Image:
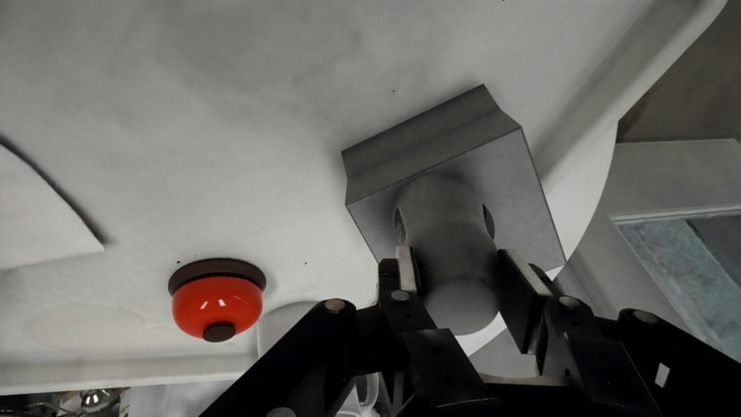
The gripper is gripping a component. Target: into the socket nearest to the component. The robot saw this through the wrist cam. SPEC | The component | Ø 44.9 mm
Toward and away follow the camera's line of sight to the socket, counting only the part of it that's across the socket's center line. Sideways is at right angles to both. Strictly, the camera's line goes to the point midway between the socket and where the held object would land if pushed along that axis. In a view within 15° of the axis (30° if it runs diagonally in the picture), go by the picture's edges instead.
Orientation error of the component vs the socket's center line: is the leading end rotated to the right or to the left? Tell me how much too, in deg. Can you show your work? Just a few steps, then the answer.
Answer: Leading end at [437, 215]
50 mm back along its center line: [452, 275]
If it were straight, that would be at [456, 272]
The difference has a component of 3.8 px to the left
At about 2.58 px/mm, that's 3.8 / 2.58 = 1.5 mm
Its tail end leans asin(1.5 / 50) = 2° that way, so its leading end points to the right
=> 2 degrees right
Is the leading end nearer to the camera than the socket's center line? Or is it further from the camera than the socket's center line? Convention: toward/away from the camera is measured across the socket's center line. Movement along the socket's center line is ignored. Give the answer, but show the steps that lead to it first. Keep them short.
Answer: Leading end at [437, 215], socket at [446, 236]
Gap along the axis ≈ 1.0 mm
Pushed straight in, it lands at [436, 214]
Its miss has a component of 23.3 px nearer to the camera
Scale that way ≈ 1.73 px/mm
Offset = 23.3 / 1.73 = 13.5 mm
=> Nearer
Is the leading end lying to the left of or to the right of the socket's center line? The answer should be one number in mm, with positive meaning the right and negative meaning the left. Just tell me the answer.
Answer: -1.2
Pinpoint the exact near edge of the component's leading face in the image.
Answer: [423, 176]
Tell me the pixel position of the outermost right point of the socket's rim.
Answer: [493, 221]
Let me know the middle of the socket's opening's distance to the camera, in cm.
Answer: 22.3 cm
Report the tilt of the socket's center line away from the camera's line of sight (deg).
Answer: 31
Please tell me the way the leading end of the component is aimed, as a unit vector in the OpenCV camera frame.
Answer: [0.02, -0.45, 0.89]
